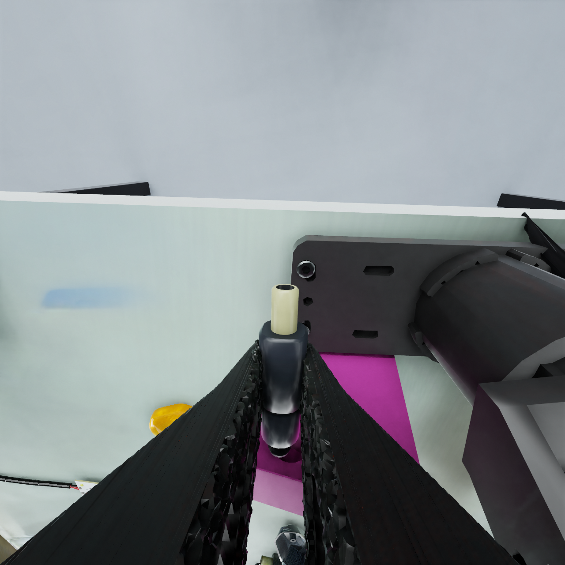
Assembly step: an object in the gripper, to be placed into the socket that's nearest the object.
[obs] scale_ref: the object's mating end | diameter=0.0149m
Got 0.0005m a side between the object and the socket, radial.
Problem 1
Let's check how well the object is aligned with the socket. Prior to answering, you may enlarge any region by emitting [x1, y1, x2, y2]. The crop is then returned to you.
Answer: [190, 300, 380, 490]
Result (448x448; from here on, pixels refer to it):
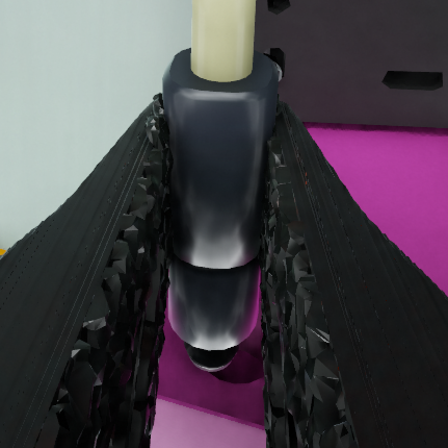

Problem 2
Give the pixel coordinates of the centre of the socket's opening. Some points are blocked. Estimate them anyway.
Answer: [236, 335]

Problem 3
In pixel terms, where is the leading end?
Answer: [211, 350]

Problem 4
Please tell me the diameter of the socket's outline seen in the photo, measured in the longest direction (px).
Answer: 92 px

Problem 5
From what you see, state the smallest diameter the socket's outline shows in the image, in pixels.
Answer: 86 px

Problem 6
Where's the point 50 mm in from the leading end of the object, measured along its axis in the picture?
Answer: [220, 83]

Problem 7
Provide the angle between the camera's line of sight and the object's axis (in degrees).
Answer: 41 deg

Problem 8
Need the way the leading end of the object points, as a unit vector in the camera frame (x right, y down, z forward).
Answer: [-0.03, 0.96, 0.27]

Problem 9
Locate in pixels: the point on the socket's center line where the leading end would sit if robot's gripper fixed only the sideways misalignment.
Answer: [237, 326]

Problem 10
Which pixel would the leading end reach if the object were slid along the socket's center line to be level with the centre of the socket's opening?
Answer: [210, 359]

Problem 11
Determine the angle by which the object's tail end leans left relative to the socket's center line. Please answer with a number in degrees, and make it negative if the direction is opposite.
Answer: 1

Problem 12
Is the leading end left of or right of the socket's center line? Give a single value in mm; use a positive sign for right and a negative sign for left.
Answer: -4

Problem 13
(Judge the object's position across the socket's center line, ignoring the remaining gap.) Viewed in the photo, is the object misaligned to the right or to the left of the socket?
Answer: Left

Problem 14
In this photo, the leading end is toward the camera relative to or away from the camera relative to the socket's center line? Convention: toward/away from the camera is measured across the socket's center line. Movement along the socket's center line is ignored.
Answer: Toward

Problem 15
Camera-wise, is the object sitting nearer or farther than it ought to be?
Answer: nearer

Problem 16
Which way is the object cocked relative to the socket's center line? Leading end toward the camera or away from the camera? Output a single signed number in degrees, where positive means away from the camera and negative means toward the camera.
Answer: -9
